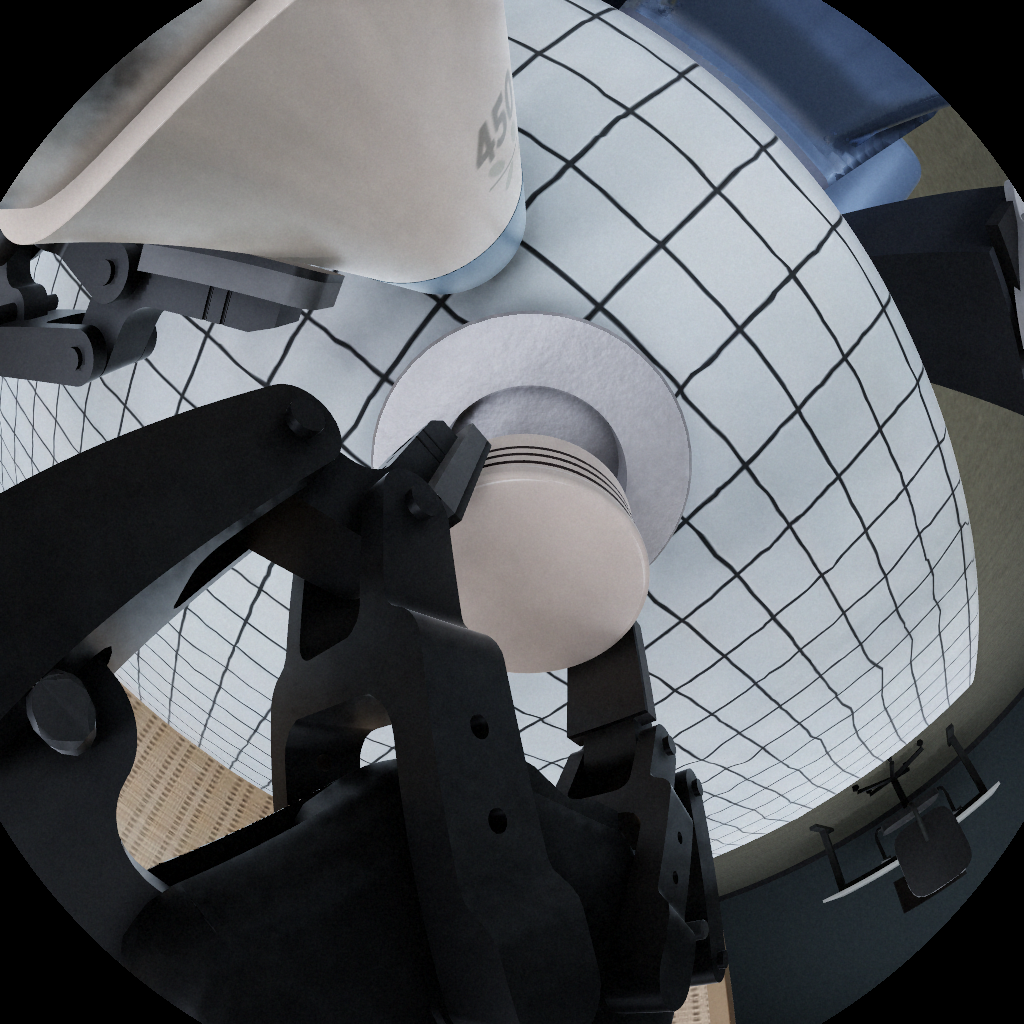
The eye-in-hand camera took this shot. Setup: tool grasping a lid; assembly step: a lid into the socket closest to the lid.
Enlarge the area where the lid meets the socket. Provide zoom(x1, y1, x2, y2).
zoom(320, 300, 740, 720)
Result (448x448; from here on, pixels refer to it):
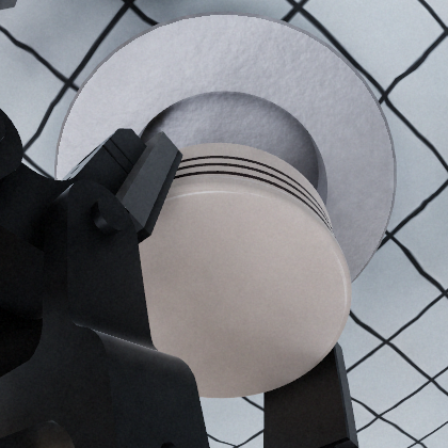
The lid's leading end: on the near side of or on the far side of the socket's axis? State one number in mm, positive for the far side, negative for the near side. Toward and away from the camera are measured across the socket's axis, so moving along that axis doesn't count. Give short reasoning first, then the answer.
Leading end at (219, 251), socket at (224, 195)
Gap along the axis ≈ 25.2 mm
Pushed straight in, it lands at (221, 215)
Its miss has a component of 20.2 px to the far side
Scale that way ≈ 2.83 px/mm
Offset = 20.2 / 2.83 = 7.1 mm
Final answer: +7.1
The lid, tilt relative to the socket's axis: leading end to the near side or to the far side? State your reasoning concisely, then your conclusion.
If it were straight, the lid would be seen about 28° from end-on
It's seen about 32° from end-on
Its tail end leans 32 - 28 = 4° to the far side, so its leading end points to the near side
Final answer: near side
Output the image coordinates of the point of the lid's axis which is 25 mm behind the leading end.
(215, 308)
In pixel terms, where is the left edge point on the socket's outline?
(122, 190)
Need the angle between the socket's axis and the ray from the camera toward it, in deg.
21°
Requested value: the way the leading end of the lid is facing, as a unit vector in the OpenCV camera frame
[0.07, -0.48, 0.88]
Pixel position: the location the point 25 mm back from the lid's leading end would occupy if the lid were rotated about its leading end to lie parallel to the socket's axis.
(216, 303)
